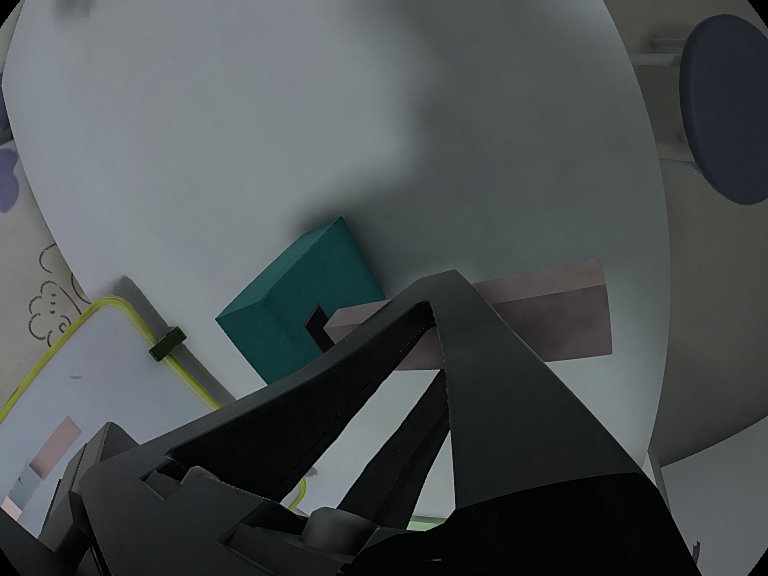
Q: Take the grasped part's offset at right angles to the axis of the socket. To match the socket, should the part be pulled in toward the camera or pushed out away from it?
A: Pushed out
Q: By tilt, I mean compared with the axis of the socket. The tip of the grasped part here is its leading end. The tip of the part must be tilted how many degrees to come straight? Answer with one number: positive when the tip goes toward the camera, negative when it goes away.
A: +13°
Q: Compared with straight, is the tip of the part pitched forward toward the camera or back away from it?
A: The tip is pitched back away from the camera.
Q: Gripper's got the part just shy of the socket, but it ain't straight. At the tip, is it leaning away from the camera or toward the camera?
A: Away
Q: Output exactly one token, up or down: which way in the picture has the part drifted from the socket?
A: down
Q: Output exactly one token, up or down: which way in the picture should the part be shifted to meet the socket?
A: up
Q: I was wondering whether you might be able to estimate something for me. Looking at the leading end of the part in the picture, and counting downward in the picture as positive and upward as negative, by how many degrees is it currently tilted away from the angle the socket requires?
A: -6°
